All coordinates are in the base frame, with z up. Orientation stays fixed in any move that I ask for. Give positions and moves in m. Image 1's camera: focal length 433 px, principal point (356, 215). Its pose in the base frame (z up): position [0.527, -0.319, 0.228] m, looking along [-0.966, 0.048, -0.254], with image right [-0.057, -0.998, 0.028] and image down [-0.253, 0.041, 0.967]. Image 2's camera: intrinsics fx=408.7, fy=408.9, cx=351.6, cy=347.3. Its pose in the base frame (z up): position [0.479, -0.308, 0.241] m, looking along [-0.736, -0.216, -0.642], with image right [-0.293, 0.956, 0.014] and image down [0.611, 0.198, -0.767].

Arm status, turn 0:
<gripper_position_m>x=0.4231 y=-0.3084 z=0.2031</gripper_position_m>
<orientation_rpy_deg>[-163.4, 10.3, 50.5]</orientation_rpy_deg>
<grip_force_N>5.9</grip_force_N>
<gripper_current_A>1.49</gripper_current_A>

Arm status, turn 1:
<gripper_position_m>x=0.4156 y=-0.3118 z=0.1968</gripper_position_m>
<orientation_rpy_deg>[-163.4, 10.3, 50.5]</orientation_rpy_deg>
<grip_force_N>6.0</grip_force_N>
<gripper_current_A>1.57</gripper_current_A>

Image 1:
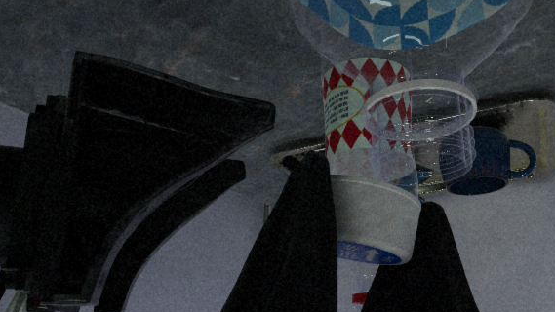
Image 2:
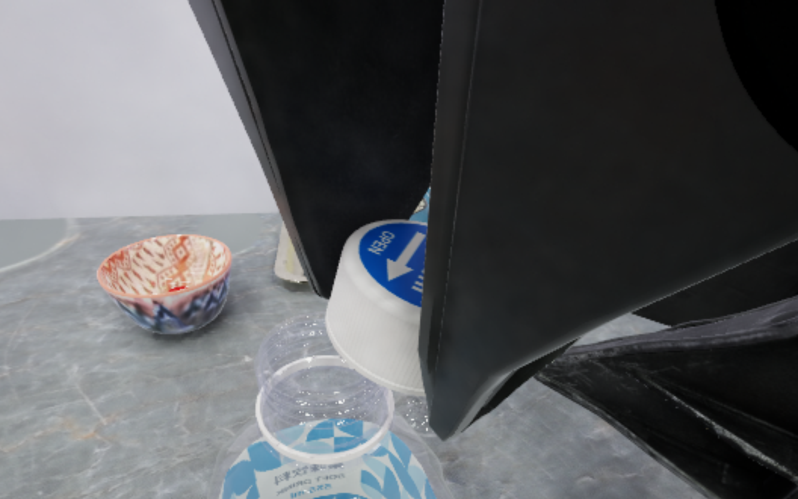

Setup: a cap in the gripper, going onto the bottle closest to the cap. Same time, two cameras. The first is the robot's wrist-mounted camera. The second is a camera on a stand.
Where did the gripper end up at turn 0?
x=0.4231 y=-0.3084 z=0.2031
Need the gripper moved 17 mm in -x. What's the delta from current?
x=-0.0170 y=0.0000 z=0.0000
